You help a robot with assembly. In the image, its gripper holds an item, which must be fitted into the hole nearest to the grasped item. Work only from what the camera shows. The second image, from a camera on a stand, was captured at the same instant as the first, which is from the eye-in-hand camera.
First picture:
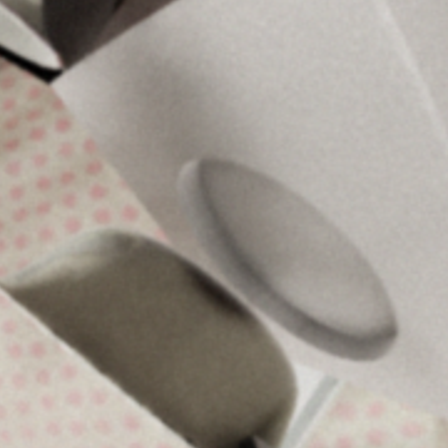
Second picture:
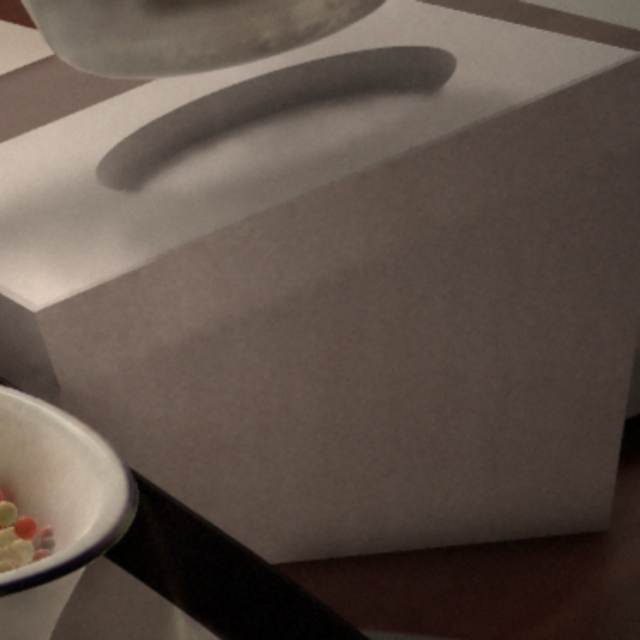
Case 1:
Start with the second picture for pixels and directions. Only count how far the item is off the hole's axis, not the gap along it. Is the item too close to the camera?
Yes.

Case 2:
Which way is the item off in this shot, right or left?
It's off to the left.

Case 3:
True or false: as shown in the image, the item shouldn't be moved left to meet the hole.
True

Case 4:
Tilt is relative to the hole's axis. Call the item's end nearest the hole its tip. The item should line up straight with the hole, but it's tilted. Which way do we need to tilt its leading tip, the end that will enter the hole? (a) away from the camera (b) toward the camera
a

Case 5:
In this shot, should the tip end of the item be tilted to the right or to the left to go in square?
It should be tilted to the right.

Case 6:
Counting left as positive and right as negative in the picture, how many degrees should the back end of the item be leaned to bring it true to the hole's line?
4°

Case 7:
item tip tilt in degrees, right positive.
-4
